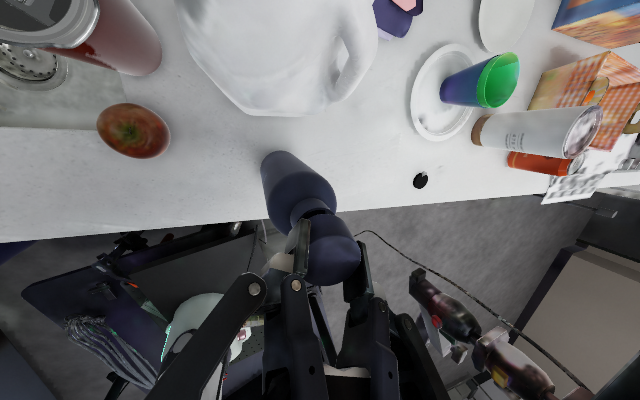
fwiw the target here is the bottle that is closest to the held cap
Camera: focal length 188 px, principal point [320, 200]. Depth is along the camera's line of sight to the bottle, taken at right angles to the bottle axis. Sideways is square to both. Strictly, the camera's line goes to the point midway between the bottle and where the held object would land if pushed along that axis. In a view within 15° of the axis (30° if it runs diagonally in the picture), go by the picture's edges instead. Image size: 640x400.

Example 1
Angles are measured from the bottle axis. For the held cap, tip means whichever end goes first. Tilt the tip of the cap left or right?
Left
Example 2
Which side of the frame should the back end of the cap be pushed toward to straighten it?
Right
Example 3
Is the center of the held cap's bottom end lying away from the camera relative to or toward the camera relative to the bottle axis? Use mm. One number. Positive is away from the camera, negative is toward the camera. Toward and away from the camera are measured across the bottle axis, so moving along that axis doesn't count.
1.6
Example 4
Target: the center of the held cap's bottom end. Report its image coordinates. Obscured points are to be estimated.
[322, 237]
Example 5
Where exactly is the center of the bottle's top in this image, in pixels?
[317, 227]
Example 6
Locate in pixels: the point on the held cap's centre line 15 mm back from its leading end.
[326, 250]
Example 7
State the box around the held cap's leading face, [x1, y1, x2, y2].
[294, 213, 348, 259]
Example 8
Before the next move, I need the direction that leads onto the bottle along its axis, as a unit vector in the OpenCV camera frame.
[-0.32, -0.36, 0.88]
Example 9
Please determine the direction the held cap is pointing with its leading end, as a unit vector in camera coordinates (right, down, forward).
[-0.18, -0.41, 0.90]
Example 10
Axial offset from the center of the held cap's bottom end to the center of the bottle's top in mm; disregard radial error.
12.3 mm
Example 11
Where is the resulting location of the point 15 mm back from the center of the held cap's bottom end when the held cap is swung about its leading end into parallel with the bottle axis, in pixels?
[329, 249]
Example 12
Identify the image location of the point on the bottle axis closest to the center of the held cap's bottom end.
[321, 235]
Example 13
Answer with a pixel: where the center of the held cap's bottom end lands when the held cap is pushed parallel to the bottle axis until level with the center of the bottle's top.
[317, 229]
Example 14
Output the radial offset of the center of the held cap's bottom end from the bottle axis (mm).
1.8
